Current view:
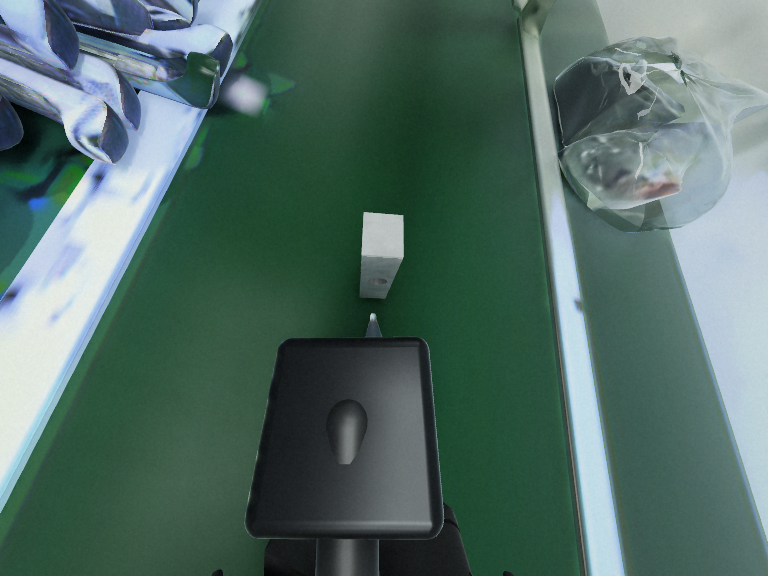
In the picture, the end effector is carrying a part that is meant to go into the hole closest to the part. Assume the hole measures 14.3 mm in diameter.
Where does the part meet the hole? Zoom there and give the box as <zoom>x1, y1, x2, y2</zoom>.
<zoom>330, 250, 430, 350</zoom>
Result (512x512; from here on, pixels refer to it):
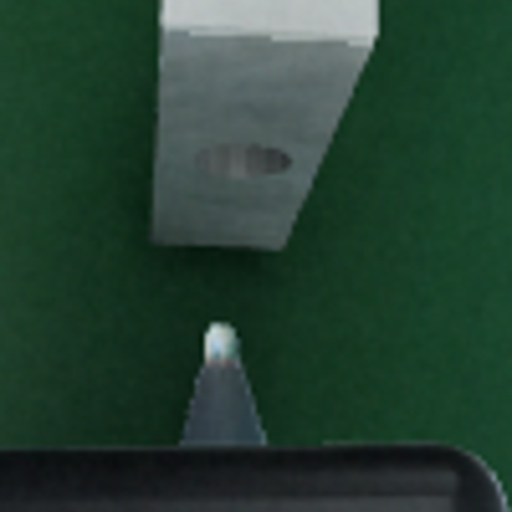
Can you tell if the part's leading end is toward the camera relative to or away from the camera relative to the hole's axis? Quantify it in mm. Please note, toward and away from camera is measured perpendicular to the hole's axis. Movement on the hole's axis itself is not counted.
Hard to tell from this view: probably between 6.0 mm toward and 4.0 mm away. I'd look again from closer, or from another side.
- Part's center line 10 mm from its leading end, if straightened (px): (218, 399)
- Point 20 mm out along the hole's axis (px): (238, 298)
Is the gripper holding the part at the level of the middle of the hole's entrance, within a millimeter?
No
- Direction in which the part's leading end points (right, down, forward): [-0.02, -0.99, 0.15]
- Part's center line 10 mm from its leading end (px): (222, 399)
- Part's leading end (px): (221, 325)
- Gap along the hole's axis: 23.7 mm
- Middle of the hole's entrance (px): (241, 161)
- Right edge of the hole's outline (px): (293, 162)
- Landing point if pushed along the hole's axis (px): (226, 162)
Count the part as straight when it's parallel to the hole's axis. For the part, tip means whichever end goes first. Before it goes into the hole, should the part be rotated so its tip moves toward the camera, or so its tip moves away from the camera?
It should be rotated so its tip moves away from the camera.
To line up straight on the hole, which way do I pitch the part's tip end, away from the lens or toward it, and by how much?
Away from the lens, 9°
